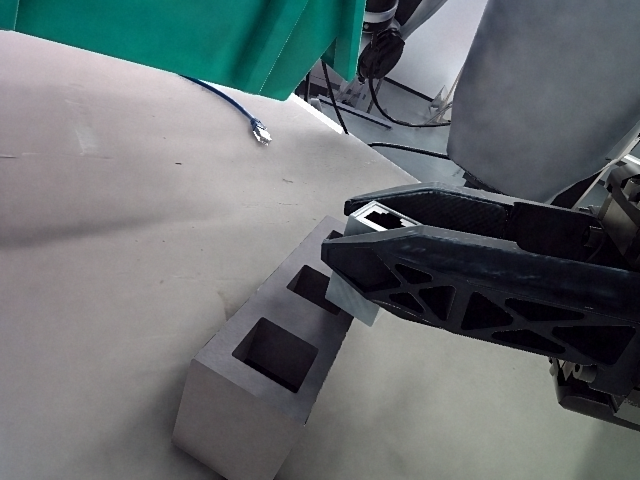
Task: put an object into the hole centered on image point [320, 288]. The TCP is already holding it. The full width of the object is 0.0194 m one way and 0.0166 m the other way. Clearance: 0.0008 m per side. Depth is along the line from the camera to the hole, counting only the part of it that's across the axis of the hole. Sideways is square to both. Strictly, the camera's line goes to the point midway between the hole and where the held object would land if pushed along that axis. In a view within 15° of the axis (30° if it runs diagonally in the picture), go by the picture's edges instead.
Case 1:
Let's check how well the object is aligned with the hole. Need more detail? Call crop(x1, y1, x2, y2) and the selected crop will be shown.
crop(270, 150, 490, 370)
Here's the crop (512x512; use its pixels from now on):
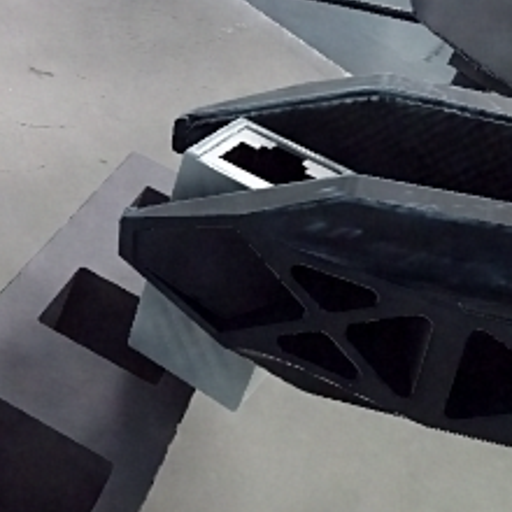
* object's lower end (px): (205, 352)
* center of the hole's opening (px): (116, 322)
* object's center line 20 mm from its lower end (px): (242, 250)
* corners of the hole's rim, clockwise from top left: (81, 265), (189, 324), (156, 387), (35, 320)
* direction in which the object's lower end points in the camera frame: [-0.21, 0.81, 0.54]
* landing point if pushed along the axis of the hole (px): (195, 370)
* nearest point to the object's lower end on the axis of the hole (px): (124, 303)

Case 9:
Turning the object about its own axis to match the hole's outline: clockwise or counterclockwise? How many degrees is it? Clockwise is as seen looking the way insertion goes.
13.2° counterclockwise

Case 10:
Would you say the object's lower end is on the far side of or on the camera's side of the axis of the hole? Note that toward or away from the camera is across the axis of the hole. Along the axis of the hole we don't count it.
camera's side

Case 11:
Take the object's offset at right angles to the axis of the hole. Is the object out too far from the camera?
No

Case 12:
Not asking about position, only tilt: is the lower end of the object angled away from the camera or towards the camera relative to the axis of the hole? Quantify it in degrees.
2.9° away

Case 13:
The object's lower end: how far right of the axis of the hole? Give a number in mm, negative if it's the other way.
14.5

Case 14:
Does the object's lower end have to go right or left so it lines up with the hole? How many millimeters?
14.5 mm left

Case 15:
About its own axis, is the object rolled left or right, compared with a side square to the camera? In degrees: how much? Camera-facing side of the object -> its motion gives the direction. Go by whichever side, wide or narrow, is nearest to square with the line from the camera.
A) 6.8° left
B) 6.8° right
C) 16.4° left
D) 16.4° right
C

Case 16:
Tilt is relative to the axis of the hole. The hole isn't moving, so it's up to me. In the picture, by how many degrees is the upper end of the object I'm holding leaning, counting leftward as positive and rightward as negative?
6.9°
